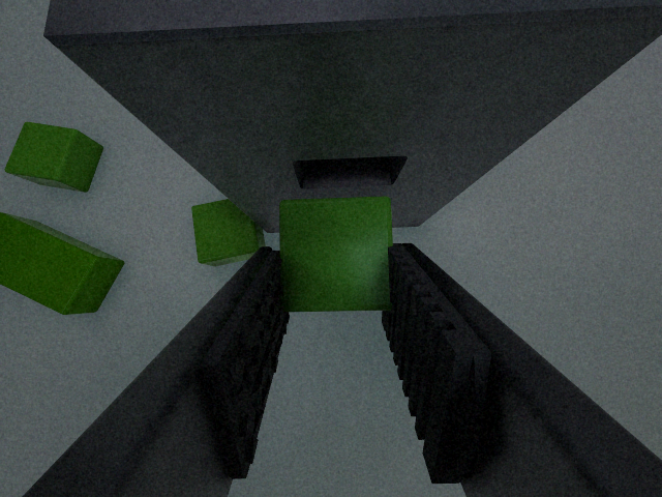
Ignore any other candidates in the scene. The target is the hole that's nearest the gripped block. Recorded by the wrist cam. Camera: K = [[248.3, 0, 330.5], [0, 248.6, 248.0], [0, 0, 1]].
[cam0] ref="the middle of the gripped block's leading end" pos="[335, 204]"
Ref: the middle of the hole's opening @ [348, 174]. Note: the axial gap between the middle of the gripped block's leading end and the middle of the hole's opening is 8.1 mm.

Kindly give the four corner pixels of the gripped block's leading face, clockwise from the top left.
[277, 198], [392, 194], [381, 209], [291, 212]
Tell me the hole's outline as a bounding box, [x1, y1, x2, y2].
[291, 155, 409, 189]
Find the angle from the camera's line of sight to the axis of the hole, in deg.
64°
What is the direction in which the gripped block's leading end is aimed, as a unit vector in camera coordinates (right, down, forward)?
[-0.02, -1.00, 0.07]
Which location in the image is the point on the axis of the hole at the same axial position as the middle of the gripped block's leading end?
[349, 201]
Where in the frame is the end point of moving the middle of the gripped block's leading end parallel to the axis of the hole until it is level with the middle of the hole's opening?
[334, 177]
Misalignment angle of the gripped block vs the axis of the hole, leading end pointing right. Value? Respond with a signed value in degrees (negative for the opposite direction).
+1
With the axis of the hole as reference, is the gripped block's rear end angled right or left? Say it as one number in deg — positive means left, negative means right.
+1
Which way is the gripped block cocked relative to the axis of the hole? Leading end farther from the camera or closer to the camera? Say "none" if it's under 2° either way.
closer
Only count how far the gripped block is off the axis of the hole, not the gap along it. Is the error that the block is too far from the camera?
Yes
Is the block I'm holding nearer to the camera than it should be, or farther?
It's farther than it should be.
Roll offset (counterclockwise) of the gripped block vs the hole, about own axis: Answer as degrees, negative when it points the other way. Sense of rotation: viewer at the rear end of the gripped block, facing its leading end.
+2
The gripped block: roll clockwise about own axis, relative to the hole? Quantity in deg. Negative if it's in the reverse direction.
-2
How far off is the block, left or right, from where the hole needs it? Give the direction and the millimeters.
4 mm left
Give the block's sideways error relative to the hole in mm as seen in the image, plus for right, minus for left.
-4 mm
